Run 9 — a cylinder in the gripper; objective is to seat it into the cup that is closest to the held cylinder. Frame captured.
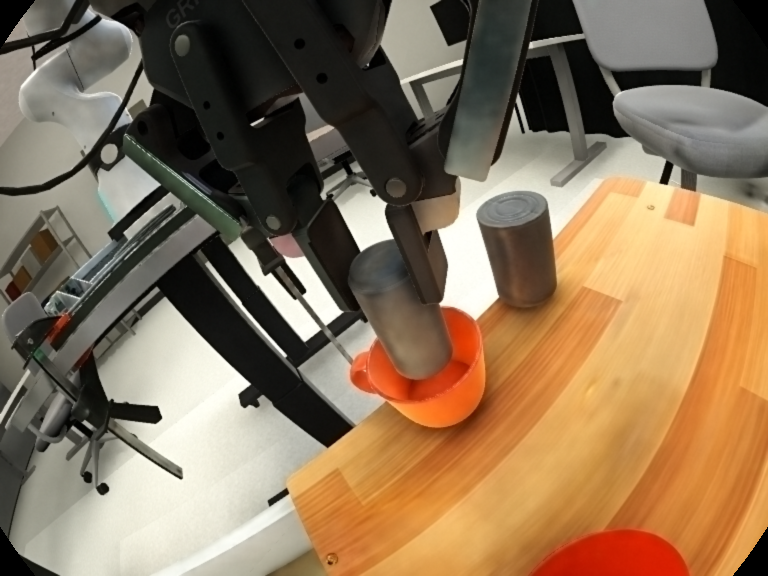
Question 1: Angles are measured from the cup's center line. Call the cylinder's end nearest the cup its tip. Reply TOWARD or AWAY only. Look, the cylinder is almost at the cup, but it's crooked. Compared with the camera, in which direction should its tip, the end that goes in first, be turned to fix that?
TOWARD
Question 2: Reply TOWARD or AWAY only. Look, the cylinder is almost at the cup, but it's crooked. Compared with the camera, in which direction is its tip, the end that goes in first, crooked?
AWAY
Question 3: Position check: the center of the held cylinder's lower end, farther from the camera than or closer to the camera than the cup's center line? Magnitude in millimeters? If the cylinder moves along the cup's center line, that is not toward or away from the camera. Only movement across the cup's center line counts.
5.3 mm closer
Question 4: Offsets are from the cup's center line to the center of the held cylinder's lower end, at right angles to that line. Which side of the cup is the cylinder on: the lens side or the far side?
the lens side
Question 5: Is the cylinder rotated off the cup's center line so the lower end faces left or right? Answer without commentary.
left
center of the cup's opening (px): (420, 348)
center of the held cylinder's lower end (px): (422, 353)
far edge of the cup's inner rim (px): (403, 316)
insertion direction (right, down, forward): [0.41, 0.73, 0.55]
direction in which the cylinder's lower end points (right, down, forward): [0.34, 0.72, 0.60]
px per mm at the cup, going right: 2.1
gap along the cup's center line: 2.0 mm
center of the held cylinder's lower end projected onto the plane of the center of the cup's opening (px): (424, 356)
